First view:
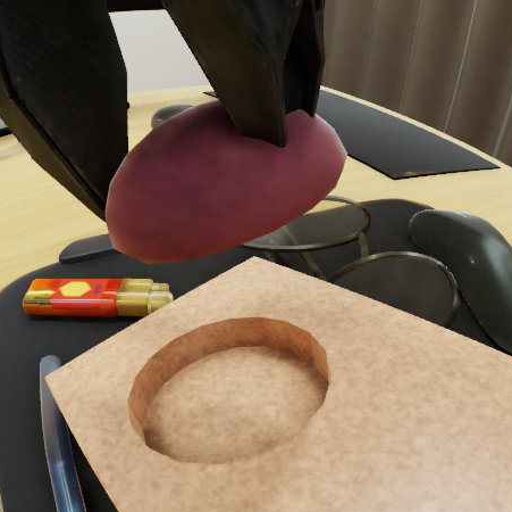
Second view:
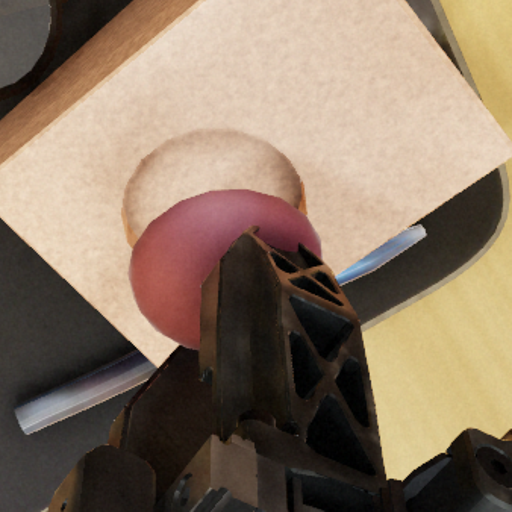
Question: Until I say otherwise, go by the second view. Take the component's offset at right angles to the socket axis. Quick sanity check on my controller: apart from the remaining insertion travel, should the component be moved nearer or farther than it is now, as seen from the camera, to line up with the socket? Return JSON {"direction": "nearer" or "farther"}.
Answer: {"direction": "farther"}
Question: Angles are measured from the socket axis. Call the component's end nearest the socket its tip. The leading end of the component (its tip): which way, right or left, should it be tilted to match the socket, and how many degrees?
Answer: Right, 3°
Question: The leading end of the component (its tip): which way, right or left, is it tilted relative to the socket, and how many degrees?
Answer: Left, 3°
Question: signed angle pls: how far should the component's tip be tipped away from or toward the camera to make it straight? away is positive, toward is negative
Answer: +9°
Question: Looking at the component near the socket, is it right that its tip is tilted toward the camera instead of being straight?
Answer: Yes
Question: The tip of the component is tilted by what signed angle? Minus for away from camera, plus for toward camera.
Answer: +9°
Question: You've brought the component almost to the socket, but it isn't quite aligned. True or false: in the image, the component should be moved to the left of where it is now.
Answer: True
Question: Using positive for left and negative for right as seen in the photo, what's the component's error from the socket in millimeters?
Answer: -1.0 mm
